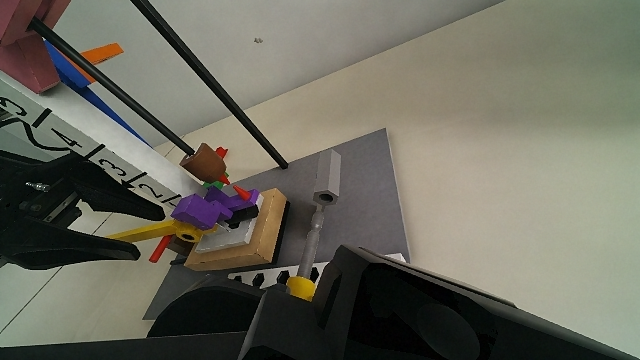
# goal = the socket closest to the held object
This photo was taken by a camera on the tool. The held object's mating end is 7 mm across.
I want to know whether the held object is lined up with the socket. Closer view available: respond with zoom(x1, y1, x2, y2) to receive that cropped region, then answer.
zoom(290, 170, 390, 270)
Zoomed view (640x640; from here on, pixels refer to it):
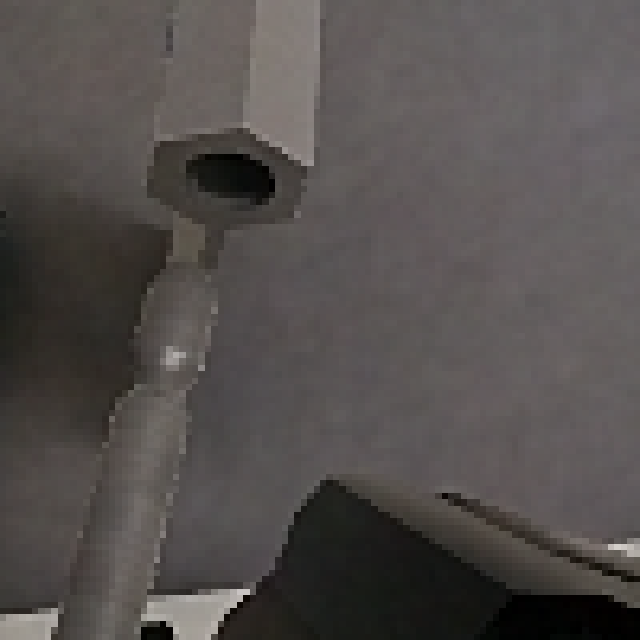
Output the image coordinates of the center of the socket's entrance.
(227,182)
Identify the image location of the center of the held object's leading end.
(188,271)
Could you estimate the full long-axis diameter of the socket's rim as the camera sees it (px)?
98 px
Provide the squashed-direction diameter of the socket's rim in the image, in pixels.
59 px
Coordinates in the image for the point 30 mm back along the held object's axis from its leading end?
(119,544)
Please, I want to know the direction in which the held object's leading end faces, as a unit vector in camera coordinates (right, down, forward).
[0.20, -0.68, 0.70]
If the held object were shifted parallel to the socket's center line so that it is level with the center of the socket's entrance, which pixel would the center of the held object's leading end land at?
(197,194)
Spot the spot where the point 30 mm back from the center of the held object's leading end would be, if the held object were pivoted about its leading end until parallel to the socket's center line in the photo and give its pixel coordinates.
(154,560)
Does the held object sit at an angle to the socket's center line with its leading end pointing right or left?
Right
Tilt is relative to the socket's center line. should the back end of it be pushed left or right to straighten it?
right
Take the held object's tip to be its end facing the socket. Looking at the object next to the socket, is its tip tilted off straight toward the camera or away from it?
Its tip is tilted off away from the camera.
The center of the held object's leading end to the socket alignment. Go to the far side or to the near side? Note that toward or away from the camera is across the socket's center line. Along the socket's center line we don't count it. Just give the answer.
Near side
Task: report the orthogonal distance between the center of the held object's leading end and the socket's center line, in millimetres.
4.0 mm
